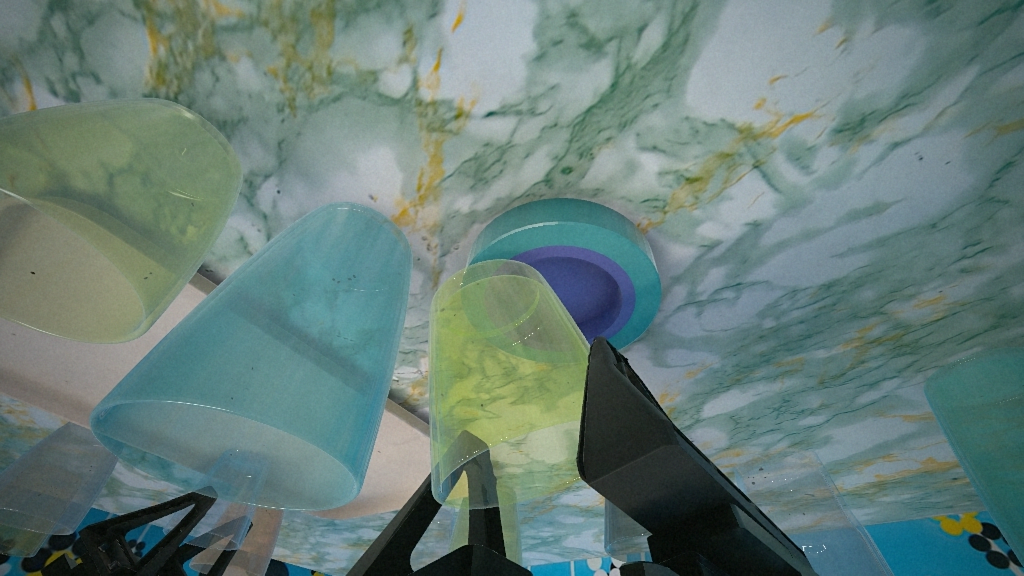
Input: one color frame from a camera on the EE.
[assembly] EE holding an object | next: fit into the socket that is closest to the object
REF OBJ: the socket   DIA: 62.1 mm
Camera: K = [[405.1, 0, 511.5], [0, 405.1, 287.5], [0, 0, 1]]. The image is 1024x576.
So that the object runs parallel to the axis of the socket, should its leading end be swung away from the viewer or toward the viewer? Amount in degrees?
5° away
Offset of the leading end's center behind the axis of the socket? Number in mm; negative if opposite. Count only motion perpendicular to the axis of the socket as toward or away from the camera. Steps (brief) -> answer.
Leading end at (488, 300), socket at (558, 305)
Gap along the axis ≈ 9.3 mm
Pushed straight in, it lands at (490, 286)
Its miss has a component of 13.3 px toward the viewer
Scale that way ≈ 1.45 px/mm
Offset = 13.3 / 1.45 = 9.2 mm
Final answer: -9.2
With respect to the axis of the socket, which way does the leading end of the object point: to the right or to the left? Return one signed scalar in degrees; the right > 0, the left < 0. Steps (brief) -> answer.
Leading end at (488, 300)
50 mm back along its center line: (518, 394)
If it were straight, that would be at (473, 392)
The difference has a component of 44.3 px to the right
At about 2.58 px/mm, that's 44.3 / 2.58 = 17.2 mm
Its back end leans asin(17.2 / 50) = 20° that way, so its leading end points to the left
Final answer: -20
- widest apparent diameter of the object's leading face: 116 px
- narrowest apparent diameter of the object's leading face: 73 px
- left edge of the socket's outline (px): (496, 300)
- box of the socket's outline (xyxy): [497, 256, 622, 344]
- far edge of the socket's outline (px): (552, 344)
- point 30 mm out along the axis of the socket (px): (559, 353)
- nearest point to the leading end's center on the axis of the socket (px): (558, 318)
